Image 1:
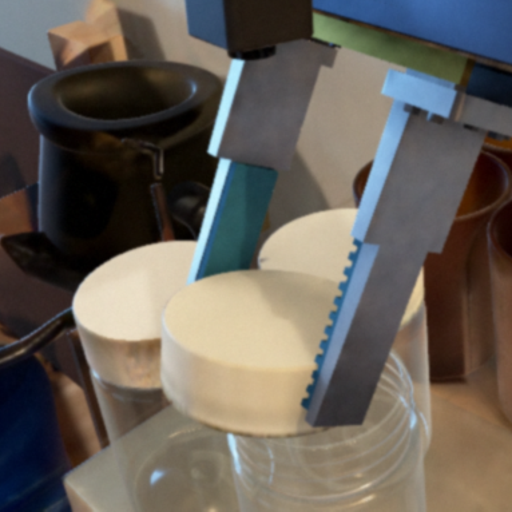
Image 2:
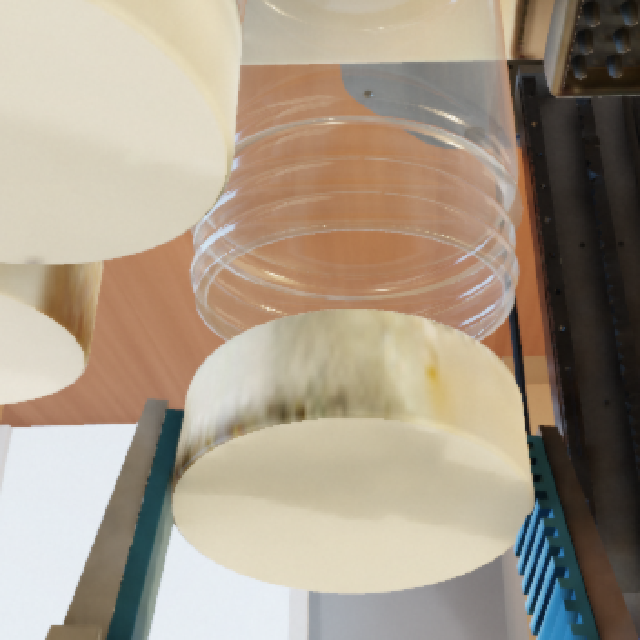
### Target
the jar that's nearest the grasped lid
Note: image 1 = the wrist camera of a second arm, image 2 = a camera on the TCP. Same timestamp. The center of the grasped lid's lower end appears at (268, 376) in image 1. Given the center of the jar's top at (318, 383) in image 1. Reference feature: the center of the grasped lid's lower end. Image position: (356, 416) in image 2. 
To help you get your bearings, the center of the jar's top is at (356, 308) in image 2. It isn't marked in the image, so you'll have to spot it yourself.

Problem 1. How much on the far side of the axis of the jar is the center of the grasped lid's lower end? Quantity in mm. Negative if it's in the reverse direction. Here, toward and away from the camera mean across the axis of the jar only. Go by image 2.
17.0
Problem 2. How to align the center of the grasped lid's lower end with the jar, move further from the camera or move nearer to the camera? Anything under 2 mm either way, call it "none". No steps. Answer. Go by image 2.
Nearer
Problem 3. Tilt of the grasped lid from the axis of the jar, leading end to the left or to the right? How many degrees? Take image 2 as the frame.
Right, 2 deg
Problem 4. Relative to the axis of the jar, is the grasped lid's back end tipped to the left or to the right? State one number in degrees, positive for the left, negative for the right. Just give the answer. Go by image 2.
2
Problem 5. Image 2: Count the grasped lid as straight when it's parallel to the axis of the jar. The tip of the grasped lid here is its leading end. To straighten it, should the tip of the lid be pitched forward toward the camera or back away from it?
The tip should be pitched forward toward the camera.
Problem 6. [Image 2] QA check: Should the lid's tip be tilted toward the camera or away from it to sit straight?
The tip should be tilted 14° toward the camera.
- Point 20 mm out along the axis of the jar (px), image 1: (311, 332)
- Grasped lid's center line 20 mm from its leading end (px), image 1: (272, 314)
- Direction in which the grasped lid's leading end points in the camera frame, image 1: [-0.09, 0.94, 0.32]
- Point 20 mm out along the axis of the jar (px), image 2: (357, 417)
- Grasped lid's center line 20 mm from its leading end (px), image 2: (353, 515)
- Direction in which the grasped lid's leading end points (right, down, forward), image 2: [-0.03, -0.73, 0.68]
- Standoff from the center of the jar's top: 13.8 mm
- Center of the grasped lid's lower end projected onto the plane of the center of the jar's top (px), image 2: (355, 348)
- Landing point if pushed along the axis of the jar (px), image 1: (274, 412)
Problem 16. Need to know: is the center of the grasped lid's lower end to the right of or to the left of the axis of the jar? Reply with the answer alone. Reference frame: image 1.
Left
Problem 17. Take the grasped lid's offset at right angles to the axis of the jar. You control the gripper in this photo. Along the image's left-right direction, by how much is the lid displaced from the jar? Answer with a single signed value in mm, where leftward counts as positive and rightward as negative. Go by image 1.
+14.2 mm
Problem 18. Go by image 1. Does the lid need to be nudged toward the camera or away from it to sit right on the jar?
Away from it
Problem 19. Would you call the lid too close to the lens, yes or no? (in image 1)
Yes
